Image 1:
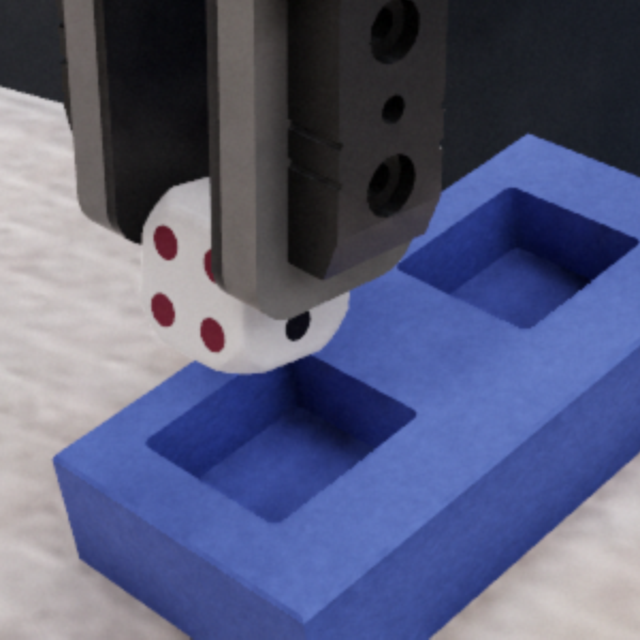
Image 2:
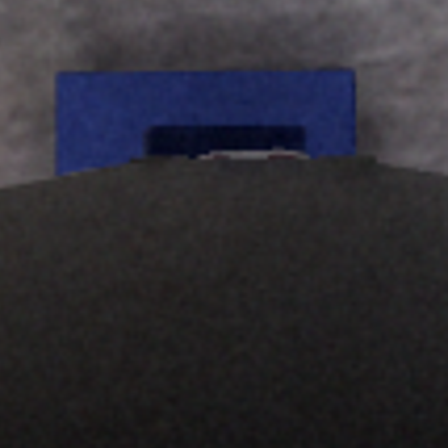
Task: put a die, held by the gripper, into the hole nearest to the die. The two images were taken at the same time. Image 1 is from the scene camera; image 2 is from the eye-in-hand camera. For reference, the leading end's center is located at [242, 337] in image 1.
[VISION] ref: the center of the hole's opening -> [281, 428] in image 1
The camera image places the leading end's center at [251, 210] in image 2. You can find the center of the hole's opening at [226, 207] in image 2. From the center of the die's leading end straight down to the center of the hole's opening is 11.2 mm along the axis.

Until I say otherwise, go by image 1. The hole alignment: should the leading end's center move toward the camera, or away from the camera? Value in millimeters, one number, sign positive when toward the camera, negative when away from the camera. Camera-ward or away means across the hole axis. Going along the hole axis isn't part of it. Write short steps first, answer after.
Leading end at [242, 337], hole at [281, 428]
Gap along the axis ≈ 11.2 mm
Pushed straight in, it lands at [258, 417]
Its miss has a component of 15.3 px away from the camera
Scale that way ≈ 5.81 px/mm
Offset = 15.3 / 5.81 = 2.6 mm
Answer: 2.6
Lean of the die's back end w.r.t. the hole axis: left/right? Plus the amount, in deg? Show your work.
Leading end at [242, 337]
10 mm back along its center line: [247, 251]
If it were straight, that would be at [227, 261]
The difference has a component of 21.4 px right
At about 9.64 px/mm, that's 21.4 / 9.64 = 2.2 mm
Its back end leans asin(2.2 / 10) = 13° that way, so its leading end points left
Answer: Right, 13 degrees
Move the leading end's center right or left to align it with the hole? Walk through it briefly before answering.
Leading end at [242, 337], hole at [281, 428]
Gap along the axis ≈ 11.2 mm
Pushed straight in, it lands at [258, 417]
Its miss has a component of 20.2 px left
Scale that way ≈ 9.22 px/mm
Offset = 20.2 / 9.22 = 2.2 mm
Answer: Right
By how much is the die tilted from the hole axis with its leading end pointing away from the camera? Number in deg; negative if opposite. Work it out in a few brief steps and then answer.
If it were straight, the die would be seen about 53° from end-on
It's seen about 64° from end-on
Its back end leans 64 - 53 = 11° away from the camera, so its leading end points toward the camera
Answer: -11
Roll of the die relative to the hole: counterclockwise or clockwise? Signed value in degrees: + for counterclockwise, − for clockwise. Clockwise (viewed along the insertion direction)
2
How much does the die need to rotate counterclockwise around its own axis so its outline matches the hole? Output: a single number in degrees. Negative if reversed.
-2
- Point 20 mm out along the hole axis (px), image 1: [253, 281]
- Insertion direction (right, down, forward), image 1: [0.08, 0.85, 0.53]
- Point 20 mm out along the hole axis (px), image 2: [223, 217]
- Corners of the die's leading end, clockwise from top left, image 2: [185, 151], [313, 146], [317, 268], [191, 273]
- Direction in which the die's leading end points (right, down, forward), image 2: [0.00, -0.16, 0.99]
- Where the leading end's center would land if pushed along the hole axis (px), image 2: [251, 205]
